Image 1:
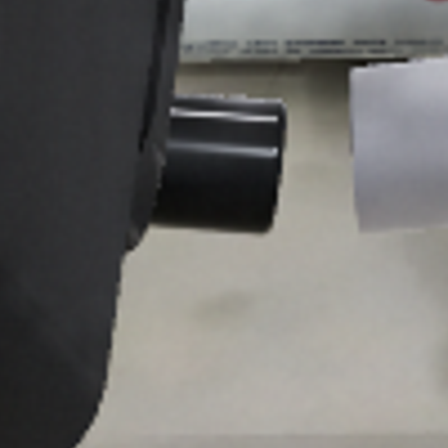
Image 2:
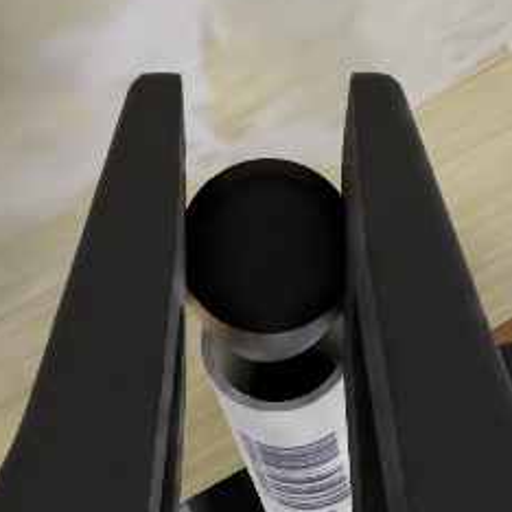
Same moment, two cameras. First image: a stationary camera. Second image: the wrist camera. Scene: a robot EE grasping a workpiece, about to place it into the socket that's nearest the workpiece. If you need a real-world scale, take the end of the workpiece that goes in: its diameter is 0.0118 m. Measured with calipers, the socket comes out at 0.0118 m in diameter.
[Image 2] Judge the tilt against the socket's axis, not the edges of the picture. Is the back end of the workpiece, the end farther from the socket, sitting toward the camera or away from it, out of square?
Toward the camera

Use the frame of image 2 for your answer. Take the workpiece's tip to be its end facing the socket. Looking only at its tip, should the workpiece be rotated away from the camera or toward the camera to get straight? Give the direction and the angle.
Toward the camera, 13°

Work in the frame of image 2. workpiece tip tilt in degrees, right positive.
-2

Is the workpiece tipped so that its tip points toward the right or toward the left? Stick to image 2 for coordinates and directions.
Its tip points toward the left.

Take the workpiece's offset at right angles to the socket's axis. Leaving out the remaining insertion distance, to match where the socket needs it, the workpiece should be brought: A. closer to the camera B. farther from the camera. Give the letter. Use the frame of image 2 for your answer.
A
